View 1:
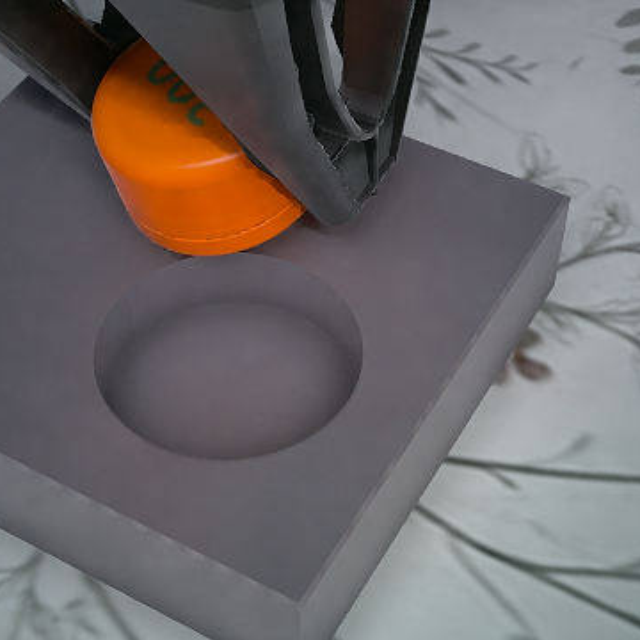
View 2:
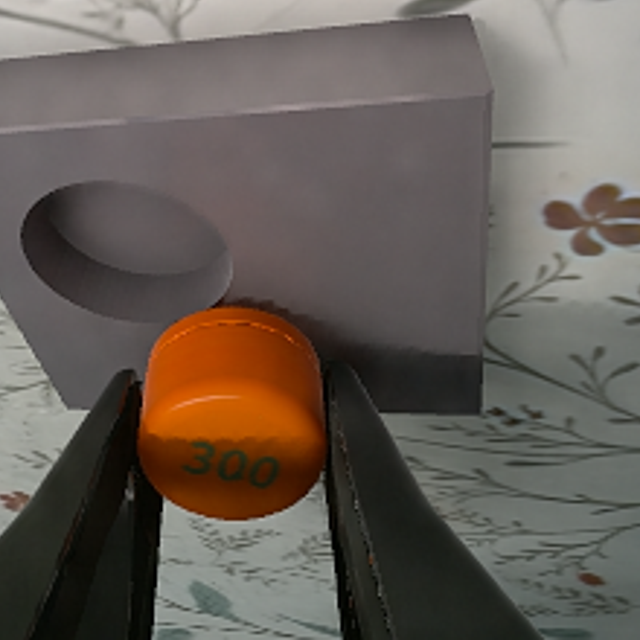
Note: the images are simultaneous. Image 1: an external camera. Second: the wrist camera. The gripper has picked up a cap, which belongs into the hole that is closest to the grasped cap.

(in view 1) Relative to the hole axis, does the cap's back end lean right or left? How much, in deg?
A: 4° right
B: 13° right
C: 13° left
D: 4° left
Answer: C
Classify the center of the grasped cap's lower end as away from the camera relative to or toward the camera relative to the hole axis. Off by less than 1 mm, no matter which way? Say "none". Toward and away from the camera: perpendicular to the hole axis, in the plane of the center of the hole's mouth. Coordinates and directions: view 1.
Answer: Away
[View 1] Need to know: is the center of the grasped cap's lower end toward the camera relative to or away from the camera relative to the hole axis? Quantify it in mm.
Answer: Away, 28.2 mm
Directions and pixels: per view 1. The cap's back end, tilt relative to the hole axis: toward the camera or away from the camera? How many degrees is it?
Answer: Toward, 6°
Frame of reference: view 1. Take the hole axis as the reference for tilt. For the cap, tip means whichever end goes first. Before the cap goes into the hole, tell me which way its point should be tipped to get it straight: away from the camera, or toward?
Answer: Toward
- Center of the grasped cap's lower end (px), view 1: (225, 170)
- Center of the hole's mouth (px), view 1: (228, 350)
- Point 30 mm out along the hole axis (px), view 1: (217, 189)
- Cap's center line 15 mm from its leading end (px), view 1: (196, 101)
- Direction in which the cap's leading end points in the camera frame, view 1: [0.25, 0.52, 0.82]
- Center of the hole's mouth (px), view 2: (125, 258)
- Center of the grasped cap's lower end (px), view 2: (233, 373)
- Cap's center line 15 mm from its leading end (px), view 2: (232, 448)
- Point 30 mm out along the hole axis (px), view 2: (74, 436)
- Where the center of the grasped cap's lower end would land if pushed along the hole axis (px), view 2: (237, 341)
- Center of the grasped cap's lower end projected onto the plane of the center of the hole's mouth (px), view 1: (227, 202)
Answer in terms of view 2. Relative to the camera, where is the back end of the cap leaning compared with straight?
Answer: Toward the camera
